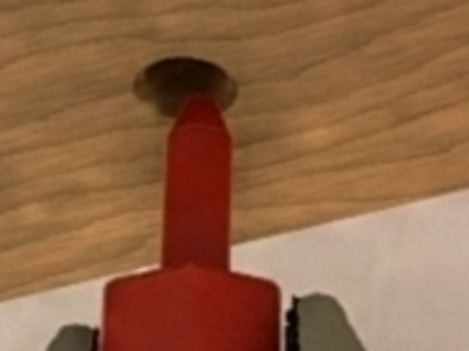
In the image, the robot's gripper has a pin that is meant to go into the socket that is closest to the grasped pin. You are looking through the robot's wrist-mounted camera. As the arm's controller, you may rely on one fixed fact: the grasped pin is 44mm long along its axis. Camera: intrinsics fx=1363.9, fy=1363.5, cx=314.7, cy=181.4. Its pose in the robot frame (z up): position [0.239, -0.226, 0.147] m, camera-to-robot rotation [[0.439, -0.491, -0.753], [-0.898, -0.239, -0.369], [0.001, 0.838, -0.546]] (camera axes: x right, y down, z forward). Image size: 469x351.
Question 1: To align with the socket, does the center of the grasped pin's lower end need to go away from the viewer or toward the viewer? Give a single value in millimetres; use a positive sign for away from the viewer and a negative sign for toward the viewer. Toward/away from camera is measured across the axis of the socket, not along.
0
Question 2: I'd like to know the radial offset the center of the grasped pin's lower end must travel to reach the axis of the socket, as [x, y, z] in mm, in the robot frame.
[-0.5, 1.6, 0.0]
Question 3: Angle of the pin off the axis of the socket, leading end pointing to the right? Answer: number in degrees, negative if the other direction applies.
-1
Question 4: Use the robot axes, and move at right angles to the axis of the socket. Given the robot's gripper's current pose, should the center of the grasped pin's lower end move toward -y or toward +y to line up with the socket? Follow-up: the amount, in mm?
+y, 2 mm
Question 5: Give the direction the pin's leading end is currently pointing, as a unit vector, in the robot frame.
[0.11, 0.06, -0.99]
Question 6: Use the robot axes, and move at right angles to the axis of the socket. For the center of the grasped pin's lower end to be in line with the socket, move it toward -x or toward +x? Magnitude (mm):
-x, 1 mm
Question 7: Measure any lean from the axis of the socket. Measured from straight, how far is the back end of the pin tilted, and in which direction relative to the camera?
7°, away from the camera
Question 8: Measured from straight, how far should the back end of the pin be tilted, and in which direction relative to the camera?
7°, toward the camera
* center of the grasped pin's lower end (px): (201, 99)
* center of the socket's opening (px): (185, 89)
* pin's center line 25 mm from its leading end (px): (193, 324)
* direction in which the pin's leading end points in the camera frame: [-0.01, -0.90, 0.44]
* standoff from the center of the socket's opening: 1 mm
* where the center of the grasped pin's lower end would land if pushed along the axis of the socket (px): (201, 90)
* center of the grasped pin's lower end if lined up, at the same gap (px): (185, 98)
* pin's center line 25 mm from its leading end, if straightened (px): (189, 310)
